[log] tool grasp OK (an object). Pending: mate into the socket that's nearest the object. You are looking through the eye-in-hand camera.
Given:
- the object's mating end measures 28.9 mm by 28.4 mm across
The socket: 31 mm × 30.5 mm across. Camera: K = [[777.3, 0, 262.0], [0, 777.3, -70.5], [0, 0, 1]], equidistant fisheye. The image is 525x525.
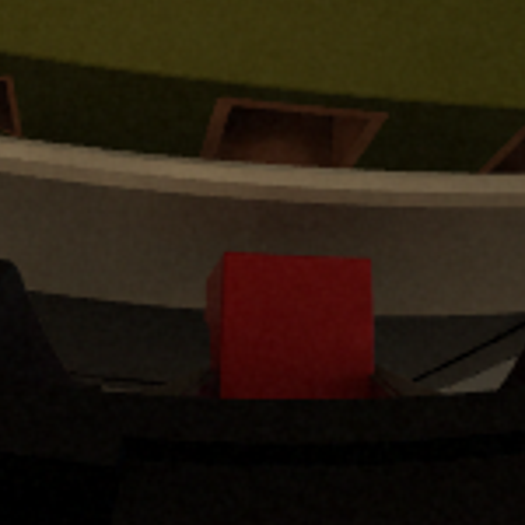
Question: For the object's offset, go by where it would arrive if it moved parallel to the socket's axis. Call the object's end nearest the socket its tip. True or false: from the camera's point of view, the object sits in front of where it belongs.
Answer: True
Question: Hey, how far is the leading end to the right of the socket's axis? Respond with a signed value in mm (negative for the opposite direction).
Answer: -1
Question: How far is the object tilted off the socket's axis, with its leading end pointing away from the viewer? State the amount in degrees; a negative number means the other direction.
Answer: -4.5
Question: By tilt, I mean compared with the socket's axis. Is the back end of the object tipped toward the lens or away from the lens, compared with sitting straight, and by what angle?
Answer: Away from the lens, 4.5°
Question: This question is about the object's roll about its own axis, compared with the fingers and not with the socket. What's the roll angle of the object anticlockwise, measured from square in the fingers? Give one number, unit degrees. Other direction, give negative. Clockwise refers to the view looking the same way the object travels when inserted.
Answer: -12.8
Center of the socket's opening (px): (287, 142)
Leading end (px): (284, 268)
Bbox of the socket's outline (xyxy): [211, 105, 371, 172]
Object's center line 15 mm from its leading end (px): (283, 339)
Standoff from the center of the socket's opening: 33 mm
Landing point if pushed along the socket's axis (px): (284, 129)
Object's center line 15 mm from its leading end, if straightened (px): (283, 338)
